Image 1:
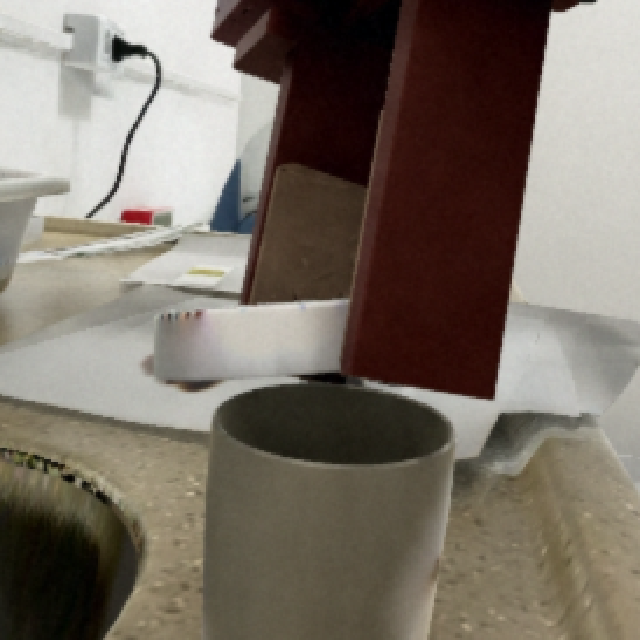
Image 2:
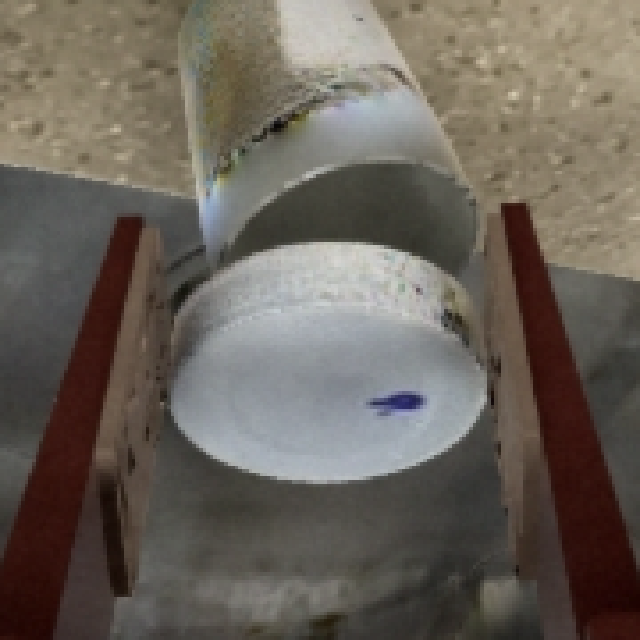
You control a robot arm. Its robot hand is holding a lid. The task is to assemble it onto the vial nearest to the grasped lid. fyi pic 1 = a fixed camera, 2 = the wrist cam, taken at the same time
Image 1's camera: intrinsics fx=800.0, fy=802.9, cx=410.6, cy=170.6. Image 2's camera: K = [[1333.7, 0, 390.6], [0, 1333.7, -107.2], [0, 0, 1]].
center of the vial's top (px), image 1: (336, 418)
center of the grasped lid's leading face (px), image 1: (292, 366)
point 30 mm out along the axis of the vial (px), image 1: (354, 231)
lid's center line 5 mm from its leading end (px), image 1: (290, 334)
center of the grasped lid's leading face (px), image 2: (328, 336)
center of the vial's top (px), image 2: (351, 258)
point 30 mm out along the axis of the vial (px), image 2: (414, 444)
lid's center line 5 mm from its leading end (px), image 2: (328, 369)
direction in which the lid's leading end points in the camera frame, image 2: [-0.04, -0.61, 0.79]
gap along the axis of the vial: 7.1 mm
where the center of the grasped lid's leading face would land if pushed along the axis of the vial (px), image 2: (316, 296)
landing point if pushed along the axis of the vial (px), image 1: (287, 409)

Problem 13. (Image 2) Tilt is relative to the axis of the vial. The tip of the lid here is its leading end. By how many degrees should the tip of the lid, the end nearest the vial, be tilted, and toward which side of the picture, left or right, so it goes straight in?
14.2° to the left

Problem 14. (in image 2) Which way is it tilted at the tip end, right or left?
right

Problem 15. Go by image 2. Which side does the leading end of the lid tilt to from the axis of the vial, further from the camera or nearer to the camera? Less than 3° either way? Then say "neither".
neither

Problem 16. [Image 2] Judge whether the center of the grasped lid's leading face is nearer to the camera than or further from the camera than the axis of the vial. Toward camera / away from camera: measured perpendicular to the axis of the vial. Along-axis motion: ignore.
further

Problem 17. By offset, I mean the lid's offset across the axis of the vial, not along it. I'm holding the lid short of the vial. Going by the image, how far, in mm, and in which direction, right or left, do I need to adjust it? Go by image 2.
6.4 mm, right

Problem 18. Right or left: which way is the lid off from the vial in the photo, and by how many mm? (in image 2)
Left, 6.4 mm
